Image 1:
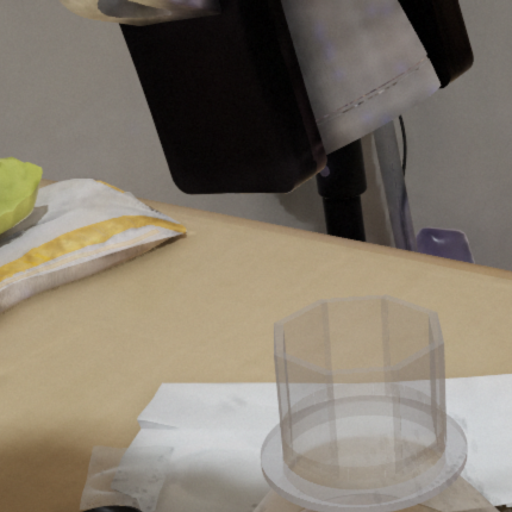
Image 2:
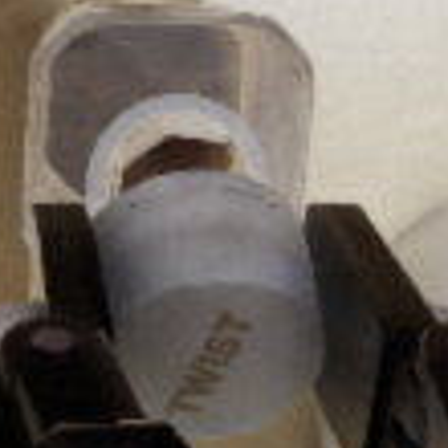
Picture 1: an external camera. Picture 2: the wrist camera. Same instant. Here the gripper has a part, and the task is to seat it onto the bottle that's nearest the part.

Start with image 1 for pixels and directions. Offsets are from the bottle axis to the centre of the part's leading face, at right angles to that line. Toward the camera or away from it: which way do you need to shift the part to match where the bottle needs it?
Toward
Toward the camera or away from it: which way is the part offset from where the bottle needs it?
Away
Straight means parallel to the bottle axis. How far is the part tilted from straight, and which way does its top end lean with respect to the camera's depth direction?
13 degrees, top end away from the camera
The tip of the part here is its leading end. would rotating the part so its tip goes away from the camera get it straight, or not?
yes
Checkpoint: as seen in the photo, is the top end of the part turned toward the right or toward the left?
left
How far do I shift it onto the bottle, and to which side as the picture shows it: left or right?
1 mm to the right
